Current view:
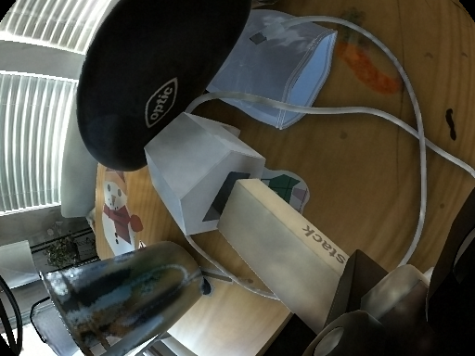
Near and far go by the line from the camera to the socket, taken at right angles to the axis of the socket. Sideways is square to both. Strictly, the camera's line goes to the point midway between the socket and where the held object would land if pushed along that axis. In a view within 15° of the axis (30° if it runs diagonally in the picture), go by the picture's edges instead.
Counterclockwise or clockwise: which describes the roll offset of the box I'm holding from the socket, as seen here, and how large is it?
Counterclockwise, 8°.
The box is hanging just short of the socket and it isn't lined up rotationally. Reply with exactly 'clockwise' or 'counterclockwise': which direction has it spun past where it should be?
counterclockwise
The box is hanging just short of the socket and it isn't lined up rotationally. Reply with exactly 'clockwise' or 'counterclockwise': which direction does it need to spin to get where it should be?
clockwise
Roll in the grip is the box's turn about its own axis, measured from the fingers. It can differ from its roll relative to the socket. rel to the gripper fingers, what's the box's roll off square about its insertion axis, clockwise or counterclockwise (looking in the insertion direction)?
counterclockwise
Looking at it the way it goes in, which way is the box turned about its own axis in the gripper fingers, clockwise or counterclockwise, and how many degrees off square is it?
7° counterclockwise
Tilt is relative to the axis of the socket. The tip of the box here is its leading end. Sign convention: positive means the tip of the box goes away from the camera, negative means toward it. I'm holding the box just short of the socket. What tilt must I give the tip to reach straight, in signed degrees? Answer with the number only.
-5
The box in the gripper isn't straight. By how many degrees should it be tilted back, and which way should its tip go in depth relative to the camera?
5°, tip toward the camera
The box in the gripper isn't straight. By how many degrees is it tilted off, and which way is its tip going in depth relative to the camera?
5°, tip away from the camera
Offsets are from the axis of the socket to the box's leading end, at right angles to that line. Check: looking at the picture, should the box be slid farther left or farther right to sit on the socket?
Farther left
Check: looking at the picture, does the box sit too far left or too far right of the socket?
Too far right
